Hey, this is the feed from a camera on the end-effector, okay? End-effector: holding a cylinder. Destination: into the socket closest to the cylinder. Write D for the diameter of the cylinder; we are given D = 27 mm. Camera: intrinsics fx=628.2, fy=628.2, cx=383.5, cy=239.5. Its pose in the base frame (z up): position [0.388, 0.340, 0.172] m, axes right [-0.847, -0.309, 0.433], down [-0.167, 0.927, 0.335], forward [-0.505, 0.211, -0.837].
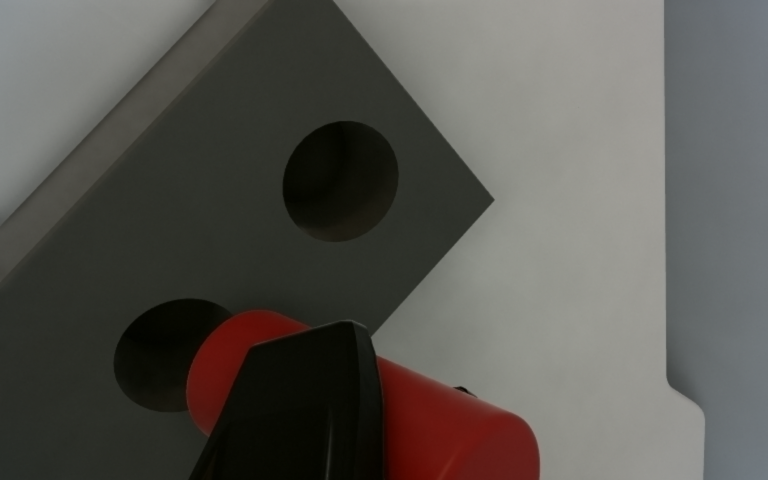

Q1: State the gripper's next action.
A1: Tilt the cylinder's back end 20° left, pivoting on its leading end. Shift the cylinder 10.4 mm left and 1.4 mm away from the camera. Then guide it straight in.

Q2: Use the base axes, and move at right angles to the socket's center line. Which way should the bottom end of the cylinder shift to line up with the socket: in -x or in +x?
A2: +x

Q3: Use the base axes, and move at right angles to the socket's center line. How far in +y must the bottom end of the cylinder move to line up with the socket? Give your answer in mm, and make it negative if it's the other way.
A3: 6.8

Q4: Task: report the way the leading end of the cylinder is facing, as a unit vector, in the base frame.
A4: [0.27, 0.21, -0.94]

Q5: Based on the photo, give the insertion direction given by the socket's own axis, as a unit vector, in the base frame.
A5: [0.00, 0.00, -1.00]

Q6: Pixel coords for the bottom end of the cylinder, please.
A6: [246, 373]

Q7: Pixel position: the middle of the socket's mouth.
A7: [182, 356]

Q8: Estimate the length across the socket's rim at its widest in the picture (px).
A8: 136 px

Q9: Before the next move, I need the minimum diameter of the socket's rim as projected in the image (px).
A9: 110 px

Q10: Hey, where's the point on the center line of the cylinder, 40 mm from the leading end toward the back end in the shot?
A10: [385, 454]

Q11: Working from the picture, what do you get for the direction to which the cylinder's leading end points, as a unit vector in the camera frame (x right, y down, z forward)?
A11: [-0.70, -0.17, 0.70]

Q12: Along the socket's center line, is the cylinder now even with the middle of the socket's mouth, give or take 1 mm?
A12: no

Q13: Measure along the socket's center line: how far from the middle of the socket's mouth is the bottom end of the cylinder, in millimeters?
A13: 18.1 mm

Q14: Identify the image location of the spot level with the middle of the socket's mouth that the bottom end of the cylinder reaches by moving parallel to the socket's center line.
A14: [226, 332]
